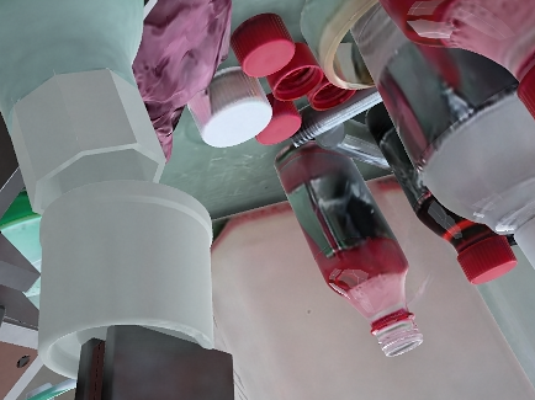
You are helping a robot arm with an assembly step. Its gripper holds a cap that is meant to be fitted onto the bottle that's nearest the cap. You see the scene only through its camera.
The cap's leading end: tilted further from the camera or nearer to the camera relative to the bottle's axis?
Further
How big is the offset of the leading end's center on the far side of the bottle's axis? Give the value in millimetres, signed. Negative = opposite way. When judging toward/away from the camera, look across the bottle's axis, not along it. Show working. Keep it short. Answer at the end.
Leading end at [126, 222], bottle at [100, 186]
Gap along the axis ≈ 6.6 mm
Pushed straight on, it lands at [115, 192]
Its miss has a component of 11.6 px further from the camera
Scale that way ≈ 2.67 px/mm
Offset = 11.6 / 2.67 = 4.3 mm
=> 4.3
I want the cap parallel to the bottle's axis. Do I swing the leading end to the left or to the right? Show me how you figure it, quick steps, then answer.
Leading end at [126, 222]
10 mm back along its center line: [126, 271]
If it were straight, that would be at [143, 270]
The difference has a component of 16.2 px to the left
At about 5.66 px/mm, that's 16.2 / 5.66 = 2.9 mm
Its back end leans asin(2.9 / 10) = 17° that way, so its leading end points to the right
=> Left
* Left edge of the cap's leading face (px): [43, 230]
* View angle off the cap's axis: 59°
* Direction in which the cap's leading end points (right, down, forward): [-0.04, -0.85, 0.52]
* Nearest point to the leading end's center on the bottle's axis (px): [110, 216]
